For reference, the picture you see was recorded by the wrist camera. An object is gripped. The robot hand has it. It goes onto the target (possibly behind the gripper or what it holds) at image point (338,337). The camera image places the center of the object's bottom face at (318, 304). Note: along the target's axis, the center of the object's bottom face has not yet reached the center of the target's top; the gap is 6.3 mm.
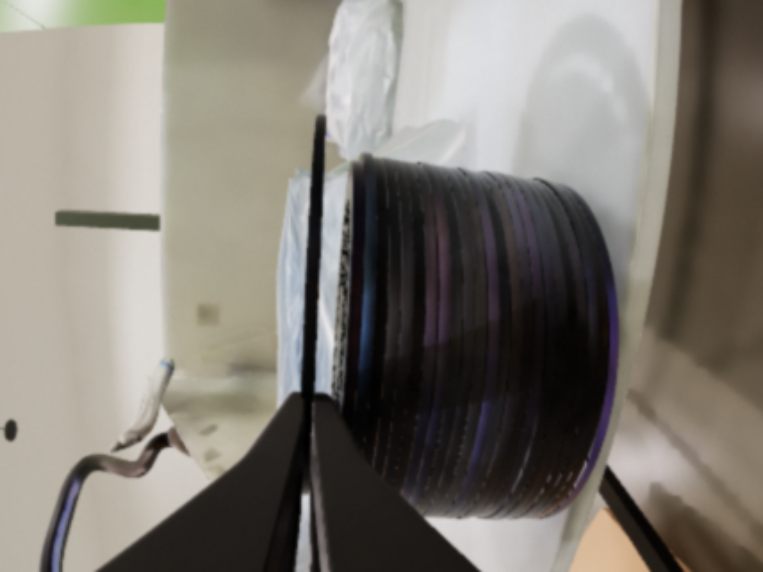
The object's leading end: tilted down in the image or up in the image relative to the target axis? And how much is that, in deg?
up, 1°
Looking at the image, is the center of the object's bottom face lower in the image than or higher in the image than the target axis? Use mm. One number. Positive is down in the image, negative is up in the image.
-8.7
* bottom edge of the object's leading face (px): (310, 487)
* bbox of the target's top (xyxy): [327, 159, 352, 515]
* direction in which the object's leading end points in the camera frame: [1.00, 0.04, 0.01]
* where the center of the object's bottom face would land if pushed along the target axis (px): (341, 306)
